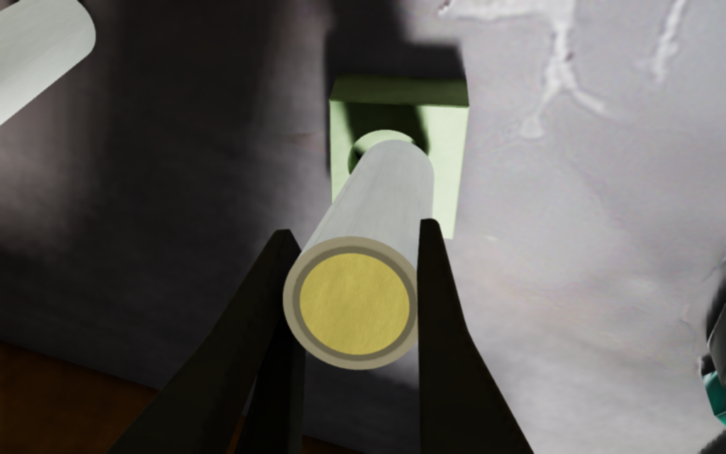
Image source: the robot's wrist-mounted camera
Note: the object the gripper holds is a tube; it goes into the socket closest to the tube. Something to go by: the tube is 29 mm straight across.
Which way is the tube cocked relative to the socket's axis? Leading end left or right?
Right
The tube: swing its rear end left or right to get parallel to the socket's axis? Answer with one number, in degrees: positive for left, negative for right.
-3
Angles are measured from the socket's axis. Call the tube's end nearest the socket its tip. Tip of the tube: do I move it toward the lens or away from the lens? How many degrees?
Toward the lens, 18°
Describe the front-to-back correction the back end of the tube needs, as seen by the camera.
Leaning away from the camera
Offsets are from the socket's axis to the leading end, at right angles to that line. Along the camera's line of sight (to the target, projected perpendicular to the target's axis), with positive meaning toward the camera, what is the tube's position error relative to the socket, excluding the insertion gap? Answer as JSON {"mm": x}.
{"mm": 1.1}
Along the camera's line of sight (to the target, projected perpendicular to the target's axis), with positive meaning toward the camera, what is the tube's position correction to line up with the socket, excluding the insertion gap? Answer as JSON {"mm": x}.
{"mm": -1.1}
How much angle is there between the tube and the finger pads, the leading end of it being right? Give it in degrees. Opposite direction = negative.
-2
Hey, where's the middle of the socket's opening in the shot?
[386, 165]
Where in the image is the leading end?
[394, 178]
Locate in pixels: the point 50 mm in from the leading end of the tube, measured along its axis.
[382, 218]
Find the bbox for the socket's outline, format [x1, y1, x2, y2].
[347, 129, 426, 198]
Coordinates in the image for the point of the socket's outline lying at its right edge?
[425, 169]
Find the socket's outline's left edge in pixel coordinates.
[347, 161]
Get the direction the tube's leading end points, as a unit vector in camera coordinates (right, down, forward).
[0.12, -0.30, 0.95]
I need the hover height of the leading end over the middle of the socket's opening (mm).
10.9 mm
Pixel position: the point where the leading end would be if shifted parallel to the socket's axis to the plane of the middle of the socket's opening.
[396, 163]
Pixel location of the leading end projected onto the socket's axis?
[384, 180]
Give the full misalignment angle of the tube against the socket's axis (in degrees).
18°
